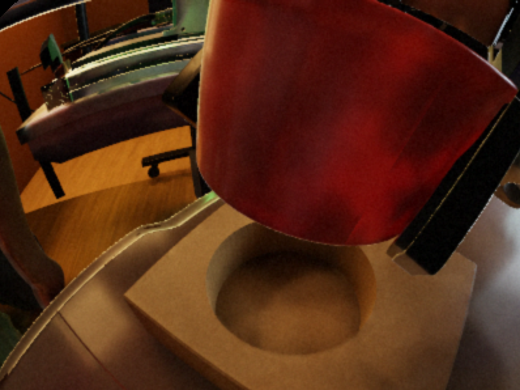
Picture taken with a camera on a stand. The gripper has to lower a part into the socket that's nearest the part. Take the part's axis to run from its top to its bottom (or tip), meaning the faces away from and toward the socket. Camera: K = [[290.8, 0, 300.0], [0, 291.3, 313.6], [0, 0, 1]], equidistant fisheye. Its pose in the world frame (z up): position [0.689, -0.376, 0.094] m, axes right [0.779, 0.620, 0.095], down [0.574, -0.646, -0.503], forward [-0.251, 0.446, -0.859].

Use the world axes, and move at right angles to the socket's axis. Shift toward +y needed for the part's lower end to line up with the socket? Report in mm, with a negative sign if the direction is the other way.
-4
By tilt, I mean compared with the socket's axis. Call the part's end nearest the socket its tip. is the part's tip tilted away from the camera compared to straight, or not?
yes
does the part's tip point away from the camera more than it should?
yes
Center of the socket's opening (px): (292, 273)
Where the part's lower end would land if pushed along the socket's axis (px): (298, 265)
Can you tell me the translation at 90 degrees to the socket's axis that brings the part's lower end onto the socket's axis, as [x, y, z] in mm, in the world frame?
[0.7, -3.5, 0.0]
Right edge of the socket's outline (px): (376, 285)
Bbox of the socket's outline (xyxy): [205, 216, 376, 355]
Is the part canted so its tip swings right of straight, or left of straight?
Left
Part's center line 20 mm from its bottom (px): (344, 80)
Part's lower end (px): (312, 161)
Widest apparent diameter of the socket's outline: 171 px
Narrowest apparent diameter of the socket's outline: 137 px
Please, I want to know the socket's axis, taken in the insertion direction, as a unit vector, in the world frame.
[0.00, 0.00, -1.00]
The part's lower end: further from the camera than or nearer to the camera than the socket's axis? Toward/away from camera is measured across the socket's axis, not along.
Further
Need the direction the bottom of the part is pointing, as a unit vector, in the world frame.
[-0.17, -0.06, -0.98]
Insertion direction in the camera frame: [-0.09, 0.50, 0.86]
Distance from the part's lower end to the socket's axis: 4 mm
